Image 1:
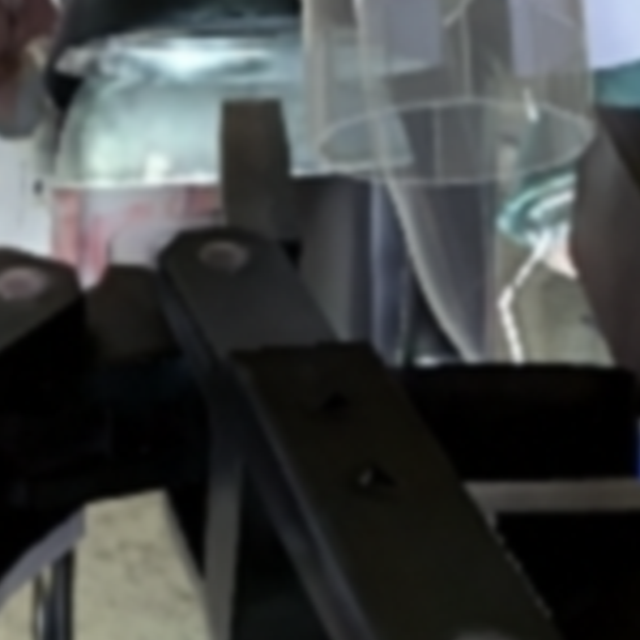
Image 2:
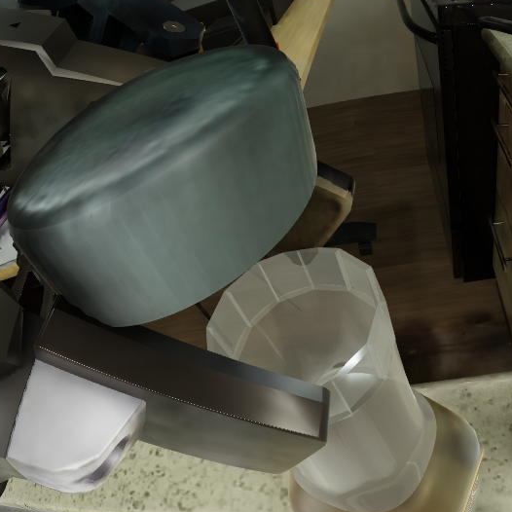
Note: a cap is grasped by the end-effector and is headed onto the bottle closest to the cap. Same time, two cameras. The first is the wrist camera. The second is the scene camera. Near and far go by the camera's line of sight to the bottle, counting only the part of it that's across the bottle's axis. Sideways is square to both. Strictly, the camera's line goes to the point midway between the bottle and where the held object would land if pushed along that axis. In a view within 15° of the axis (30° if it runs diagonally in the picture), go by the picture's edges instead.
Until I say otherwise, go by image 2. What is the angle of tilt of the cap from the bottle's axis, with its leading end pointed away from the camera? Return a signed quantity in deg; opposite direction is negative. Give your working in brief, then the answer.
If it were straight, the cap would be seen about 62° from end-on
It's seen about 60° from end-on
Its rear end leans 62 - 60 = 2° nearer to the camera, so its leading end points further from the camera
Final answer: 2
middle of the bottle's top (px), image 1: (452, 146)
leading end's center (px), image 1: (454, 381)
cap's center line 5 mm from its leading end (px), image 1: (455, 427)
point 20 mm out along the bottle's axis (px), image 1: (459, 310)
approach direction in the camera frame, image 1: [0.01, -0.95, 0.31]
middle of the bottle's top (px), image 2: (289, 315)
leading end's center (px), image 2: (178, 206)
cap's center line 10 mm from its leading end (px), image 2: (149, 148)
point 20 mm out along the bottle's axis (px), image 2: (248, 235)
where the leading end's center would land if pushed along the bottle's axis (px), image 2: (252, 328)
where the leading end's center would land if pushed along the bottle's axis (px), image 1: (444, 128)
